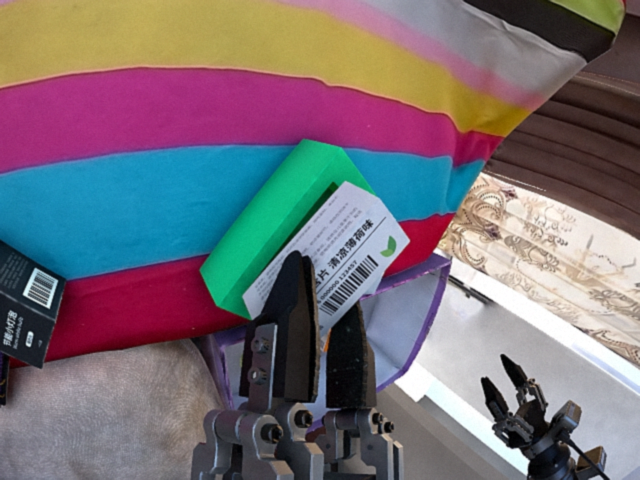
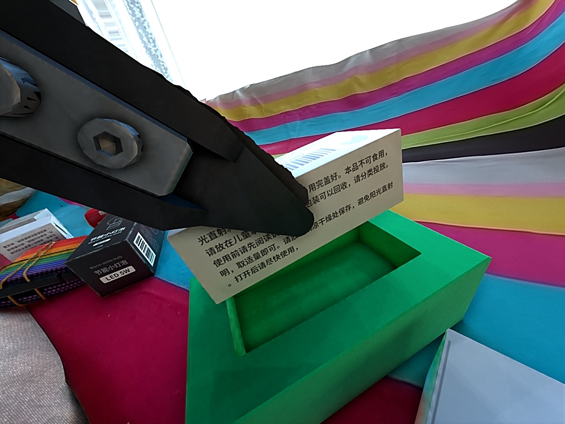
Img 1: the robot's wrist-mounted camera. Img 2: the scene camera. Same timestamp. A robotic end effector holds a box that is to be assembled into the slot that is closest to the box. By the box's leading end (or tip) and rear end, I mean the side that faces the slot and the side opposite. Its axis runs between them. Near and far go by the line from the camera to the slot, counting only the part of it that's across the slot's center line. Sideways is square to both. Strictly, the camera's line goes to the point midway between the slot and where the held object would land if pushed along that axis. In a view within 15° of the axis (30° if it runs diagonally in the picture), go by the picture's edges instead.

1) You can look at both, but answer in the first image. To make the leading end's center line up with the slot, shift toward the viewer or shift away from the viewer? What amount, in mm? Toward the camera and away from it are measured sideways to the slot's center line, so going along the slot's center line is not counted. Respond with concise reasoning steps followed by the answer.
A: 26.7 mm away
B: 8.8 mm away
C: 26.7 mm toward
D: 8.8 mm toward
The first image: leading end at (313, 256), slot at (308, 250)
The second image: leading end at (299, 228), slot at (315, 266)
Let g be the gap along the axis, d the offset away from the first image's camera, and s the offset downward in the first image
s ≈ 0.5 mm
In the first image it looks 3.6 mm out along the axis: 0.68 g + 0.73 d = 3.6
In the second image it looks 15.7 mm out along the axis: 0.67 g - 0.68 d - 0.29 s = 15.7
Solving: g = 14.7 mm, d = -8.8 mm
So: B
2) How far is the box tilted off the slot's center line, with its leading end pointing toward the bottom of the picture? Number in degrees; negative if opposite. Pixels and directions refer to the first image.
-5
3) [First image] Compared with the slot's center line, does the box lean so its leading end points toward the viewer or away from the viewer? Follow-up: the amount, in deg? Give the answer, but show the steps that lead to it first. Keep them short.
If it were straight, the box would be seen about 45° from end-on
It's seen about 40° from end-on
Its rear end leans 45 - 40 = 5° toward the viewer, so its leading end points away from the viewer
So: 5° away
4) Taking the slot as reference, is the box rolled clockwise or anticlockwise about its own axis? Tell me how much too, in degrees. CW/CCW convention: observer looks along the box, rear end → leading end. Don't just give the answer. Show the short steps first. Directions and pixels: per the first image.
Across its leading end, its midline runs from (265, 308) to (362, 201)
Matched to the slot, that would run from (266, 308) to (362, 200)
So it's rolled about 1° clockwise
So: 1° clockwise
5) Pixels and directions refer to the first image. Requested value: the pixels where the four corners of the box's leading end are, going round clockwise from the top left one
(344, 179), (377, 220), (287, 319), (241, 295)
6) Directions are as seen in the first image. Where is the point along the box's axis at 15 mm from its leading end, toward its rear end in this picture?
(327, 271)
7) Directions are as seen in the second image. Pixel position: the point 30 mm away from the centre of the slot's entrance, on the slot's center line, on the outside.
(304, 203)
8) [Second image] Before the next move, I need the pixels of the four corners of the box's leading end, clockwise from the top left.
(213, 249), (346, 183), (404, 201), (216, 306)
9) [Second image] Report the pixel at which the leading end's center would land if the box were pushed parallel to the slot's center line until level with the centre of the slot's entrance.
(304, 254)
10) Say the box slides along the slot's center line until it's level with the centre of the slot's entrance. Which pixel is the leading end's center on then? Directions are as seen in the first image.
(298, 244)
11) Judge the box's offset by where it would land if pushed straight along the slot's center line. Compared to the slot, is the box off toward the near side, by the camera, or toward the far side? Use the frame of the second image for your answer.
Toward the far side, 8.0 mm.
